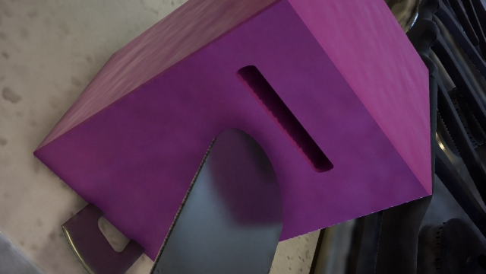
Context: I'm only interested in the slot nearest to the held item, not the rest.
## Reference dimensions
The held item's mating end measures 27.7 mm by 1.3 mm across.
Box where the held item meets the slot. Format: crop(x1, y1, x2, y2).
crop(130, 24, 380, 274)
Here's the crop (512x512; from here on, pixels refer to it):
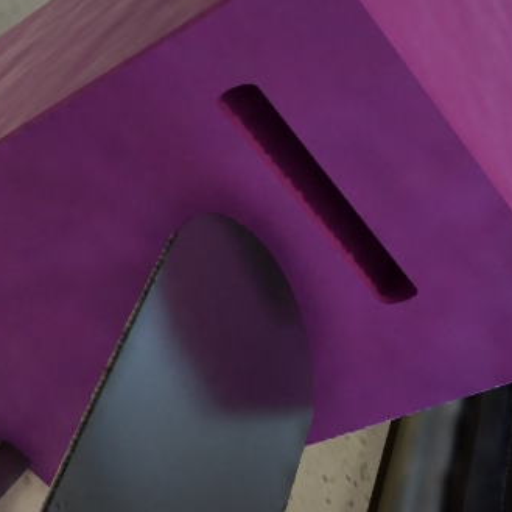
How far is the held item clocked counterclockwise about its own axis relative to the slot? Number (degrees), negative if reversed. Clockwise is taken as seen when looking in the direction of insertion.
-9
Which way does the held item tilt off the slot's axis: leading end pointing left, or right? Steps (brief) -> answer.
Leading end at (272, 263)
20 mm back along its center line: (217, 406)
If it were straight, that would be at (226, 405)
The difference has a component of 8.1 px left
At about 10.87 px/mm, that's 8.1 / 10.87 = 0.7 mm
Its rear end leans asin(0.7 / 20) = 2° that way, so its leading end points right
=> Right
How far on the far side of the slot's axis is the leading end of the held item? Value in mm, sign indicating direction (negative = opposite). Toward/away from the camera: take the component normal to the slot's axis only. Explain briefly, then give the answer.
Leading end at (272, 263), slot at (321, 201)
Gap along the axis ≈ 4.8 mm
Pushed straight in, it lands at (282, 234)
Its miss has a component of 43.1 px away from the camera
Scale that way ≈ 7.14 px/mm
Offset = 43.1 / 7.14 = 6.0 mm
=> 6.0
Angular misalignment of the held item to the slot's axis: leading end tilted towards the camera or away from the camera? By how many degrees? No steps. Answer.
Towards, 1 degree
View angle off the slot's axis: 40 degrees
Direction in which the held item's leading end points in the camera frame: [0.28, -0.64, 0.72]
